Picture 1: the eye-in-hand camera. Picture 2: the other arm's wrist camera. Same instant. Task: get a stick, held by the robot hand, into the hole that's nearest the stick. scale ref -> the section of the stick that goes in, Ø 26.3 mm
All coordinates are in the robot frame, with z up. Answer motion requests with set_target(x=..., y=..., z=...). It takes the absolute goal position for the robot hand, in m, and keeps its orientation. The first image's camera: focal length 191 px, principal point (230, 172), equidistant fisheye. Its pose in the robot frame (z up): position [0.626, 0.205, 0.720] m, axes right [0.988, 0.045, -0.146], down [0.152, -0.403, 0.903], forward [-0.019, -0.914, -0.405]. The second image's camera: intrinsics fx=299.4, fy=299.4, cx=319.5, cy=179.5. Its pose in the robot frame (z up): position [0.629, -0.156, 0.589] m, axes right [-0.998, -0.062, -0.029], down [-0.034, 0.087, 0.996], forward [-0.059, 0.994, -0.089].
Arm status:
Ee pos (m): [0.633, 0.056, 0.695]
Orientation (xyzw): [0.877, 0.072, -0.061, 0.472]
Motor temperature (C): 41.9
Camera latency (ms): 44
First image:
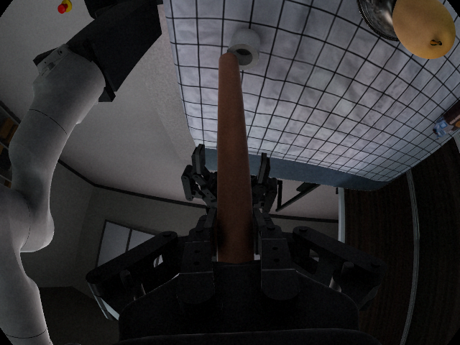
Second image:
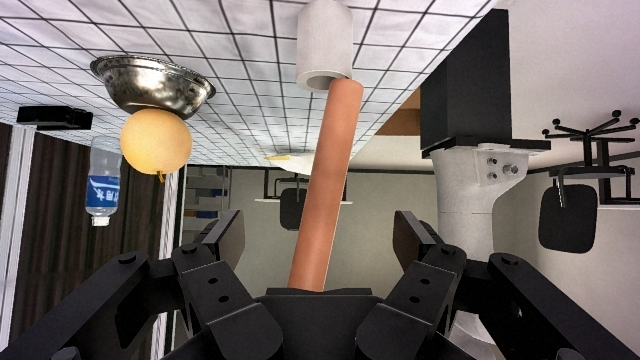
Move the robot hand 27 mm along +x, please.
set_target(x=0.660, y=0.056, z=0.695)

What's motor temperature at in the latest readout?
41.9 C
